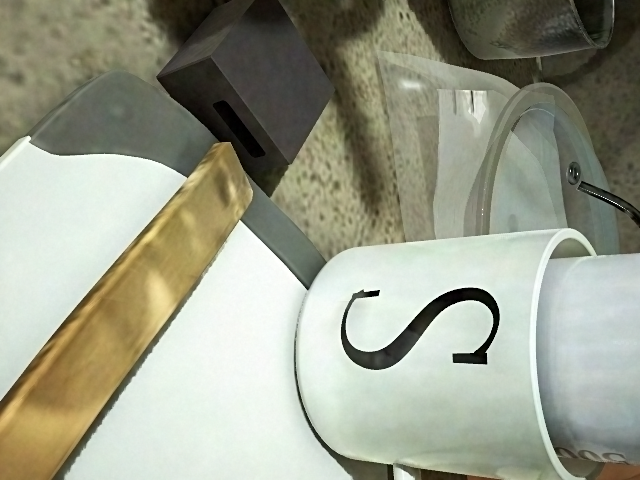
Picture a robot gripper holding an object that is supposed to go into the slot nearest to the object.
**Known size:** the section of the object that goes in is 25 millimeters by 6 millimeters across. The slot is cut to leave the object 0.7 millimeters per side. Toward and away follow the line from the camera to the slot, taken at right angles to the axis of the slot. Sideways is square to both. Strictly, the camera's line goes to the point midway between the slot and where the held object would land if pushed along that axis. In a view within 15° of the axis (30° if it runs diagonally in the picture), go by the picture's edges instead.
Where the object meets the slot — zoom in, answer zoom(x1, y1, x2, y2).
zoom(10, 0, 390, 380)
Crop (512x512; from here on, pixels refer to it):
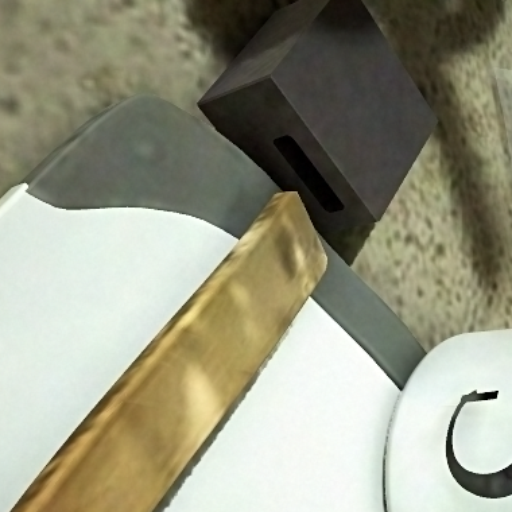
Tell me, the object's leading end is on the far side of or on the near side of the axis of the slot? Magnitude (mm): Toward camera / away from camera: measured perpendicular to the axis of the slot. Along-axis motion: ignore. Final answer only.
5.0 mm to the far side
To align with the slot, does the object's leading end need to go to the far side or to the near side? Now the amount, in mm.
5.0 mm to the near side
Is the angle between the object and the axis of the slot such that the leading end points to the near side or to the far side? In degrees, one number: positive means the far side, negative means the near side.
19
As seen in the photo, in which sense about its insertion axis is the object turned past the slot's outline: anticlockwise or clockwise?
clockwise
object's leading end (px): (305, 226)
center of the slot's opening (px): (309, 175)
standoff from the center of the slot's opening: 11.5 mm
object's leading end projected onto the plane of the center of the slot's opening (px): (323, 198)
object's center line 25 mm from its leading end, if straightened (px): (261, 293)
